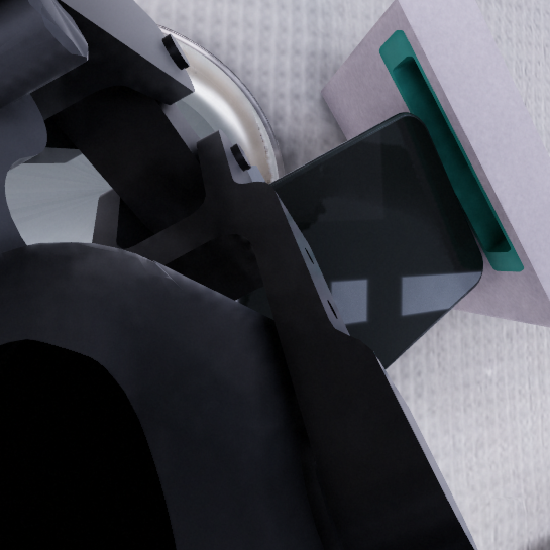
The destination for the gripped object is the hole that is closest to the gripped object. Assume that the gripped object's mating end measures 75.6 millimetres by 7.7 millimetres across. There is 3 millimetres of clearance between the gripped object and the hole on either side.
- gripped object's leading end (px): (450, 194)
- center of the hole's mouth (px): (452, 161)
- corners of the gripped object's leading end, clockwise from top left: (411, 121), (424, 115), (487, 262), (473, 262)
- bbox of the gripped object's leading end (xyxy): [411, 115, 487, 262]
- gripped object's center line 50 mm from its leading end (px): (360, 259)
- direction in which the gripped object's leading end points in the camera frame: [0.76, -0.51, 0.40]
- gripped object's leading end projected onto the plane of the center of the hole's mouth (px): (452, 192)
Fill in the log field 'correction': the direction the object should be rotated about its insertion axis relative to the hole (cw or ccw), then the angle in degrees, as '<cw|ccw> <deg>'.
ccw 5
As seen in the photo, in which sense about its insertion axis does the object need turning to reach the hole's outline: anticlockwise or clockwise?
anticlockwise
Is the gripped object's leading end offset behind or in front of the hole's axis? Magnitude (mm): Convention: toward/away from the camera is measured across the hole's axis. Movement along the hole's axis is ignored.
behind, 10 mm
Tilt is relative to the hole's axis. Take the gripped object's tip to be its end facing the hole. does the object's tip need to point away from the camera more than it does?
no
